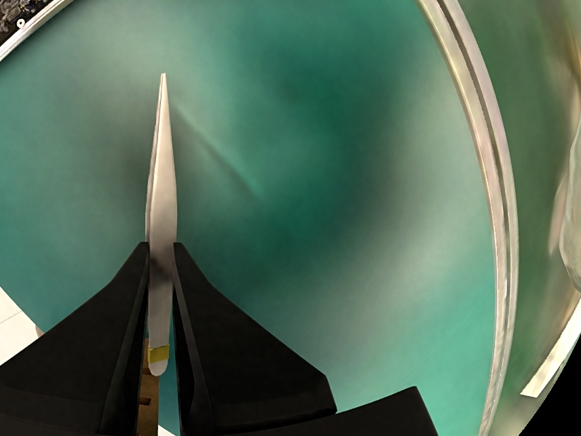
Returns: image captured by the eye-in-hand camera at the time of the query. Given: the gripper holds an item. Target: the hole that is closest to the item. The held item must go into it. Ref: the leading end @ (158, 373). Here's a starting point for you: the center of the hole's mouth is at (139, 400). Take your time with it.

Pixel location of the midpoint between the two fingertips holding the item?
(160, 254)
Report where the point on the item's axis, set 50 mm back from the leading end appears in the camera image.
(158, 286)
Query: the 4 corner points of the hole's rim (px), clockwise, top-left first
(127, 394), (151, 398), (151, 406), (126, 402)
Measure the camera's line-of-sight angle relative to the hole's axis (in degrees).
38 degrees
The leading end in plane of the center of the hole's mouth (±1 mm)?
No
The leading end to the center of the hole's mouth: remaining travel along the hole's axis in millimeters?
16.8 mm
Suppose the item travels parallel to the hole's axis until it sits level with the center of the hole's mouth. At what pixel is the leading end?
(150, 395)
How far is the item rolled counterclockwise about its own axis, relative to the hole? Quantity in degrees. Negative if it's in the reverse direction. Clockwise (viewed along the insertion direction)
25
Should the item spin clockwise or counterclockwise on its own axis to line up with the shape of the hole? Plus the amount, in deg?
Clockwise, 25 degrees
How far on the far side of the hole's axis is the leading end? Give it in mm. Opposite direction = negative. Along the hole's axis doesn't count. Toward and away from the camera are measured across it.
5.5
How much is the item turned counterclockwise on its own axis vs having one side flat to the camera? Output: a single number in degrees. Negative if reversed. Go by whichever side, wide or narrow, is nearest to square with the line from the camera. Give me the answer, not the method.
24
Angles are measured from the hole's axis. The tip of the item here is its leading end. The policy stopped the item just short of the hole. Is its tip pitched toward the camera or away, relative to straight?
Its tip is pitched away from the camera.
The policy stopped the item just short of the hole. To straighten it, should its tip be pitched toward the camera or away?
Its tip should be pitched toward the camera.
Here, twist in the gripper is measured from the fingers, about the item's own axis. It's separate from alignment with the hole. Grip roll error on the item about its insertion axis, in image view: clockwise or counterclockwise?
counterclockwise
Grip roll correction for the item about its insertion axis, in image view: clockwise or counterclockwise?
clockwise
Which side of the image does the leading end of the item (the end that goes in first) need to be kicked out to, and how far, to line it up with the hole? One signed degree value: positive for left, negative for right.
11°
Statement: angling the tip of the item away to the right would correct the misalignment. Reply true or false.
false
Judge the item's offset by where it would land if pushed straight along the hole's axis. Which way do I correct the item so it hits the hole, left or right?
left
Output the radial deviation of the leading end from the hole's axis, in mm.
6.9 mm
